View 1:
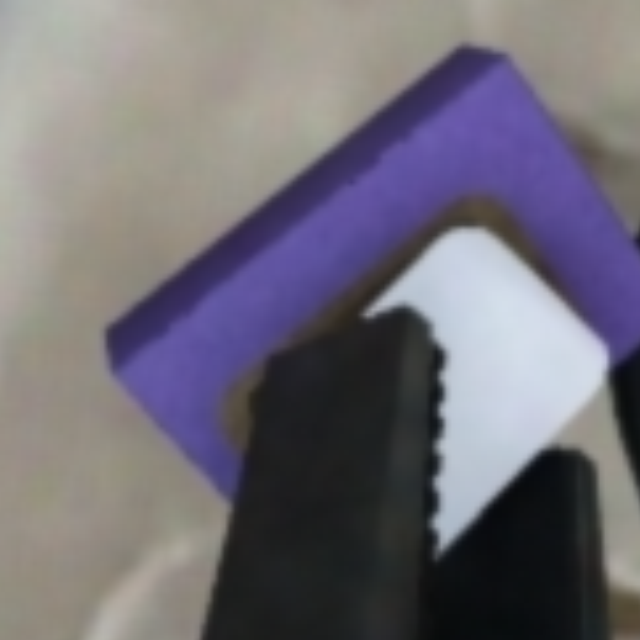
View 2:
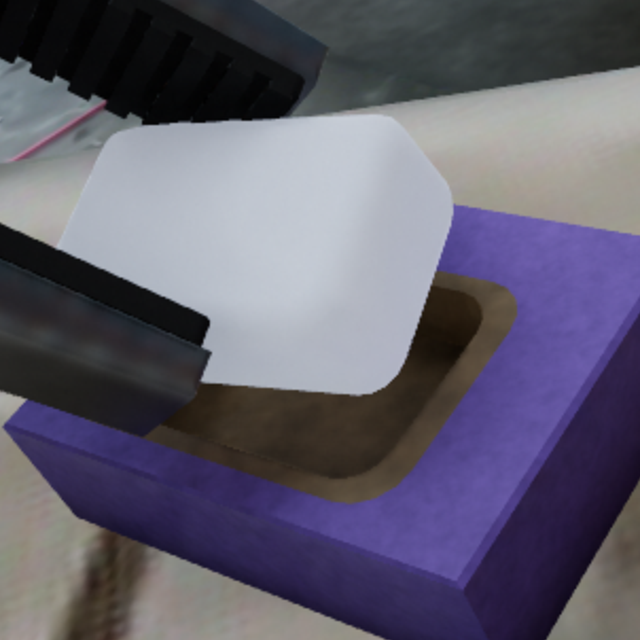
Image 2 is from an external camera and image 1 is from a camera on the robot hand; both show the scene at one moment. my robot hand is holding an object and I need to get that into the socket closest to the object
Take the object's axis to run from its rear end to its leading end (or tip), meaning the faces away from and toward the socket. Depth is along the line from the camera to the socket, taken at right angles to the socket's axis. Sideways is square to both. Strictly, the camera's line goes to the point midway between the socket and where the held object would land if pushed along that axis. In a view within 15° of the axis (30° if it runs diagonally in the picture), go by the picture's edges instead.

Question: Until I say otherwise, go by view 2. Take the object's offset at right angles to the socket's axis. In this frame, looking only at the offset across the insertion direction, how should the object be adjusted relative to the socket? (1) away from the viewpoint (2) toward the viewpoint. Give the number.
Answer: 2

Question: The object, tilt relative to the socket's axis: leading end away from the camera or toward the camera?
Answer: Away

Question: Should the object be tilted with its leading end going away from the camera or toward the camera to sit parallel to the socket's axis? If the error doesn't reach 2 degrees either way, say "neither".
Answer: Toward

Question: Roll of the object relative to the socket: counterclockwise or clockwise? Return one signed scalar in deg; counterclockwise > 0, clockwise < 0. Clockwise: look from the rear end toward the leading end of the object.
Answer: 9

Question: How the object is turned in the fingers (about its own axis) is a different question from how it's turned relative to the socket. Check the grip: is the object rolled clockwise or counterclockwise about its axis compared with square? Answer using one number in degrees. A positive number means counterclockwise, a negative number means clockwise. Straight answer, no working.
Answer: -1

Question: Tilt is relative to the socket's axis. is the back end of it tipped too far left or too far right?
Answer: left

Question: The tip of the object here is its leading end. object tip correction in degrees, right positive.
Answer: -14

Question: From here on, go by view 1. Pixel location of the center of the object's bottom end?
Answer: (407, 371)

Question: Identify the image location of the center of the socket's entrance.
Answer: (412, 375)

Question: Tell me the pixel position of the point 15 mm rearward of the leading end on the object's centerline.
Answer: (460, 439)

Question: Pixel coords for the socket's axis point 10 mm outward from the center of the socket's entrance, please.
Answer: (435, 402)

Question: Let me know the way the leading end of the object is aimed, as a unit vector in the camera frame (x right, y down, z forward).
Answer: [-0.42, -0.38, 0.83]

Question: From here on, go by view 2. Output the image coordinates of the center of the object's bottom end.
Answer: (284, 289)

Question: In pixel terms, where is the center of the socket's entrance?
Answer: (287, 351)

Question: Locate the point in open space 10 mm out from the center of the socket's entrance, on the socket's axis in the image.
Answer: (250, 286)

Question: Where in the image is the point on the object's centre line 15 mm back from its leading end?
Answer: (202, 213)

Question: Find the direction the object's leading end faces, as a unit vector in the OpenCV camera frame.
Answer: [0.42, 0.46, 0.78]

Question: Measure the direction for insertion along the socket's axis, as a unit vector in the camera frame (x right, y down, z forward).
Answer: [0.28, 0.68, 0.68]

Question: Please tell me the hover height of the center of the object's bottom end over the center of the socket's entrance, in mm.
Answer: 6 mm

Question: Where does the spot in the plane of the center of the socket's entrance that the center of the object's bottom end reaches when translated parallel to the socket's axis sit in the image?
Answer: (304, 326)

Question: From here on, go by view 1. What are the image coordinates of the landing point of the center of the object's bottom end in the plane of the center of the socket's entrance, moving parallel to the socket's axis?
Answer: (394, 356)

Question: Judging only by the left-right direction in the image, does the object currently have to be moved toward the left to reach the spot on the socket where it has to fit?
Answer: No

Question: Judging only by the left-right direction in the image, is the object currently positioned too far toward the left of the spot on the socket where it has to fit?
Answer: Yes
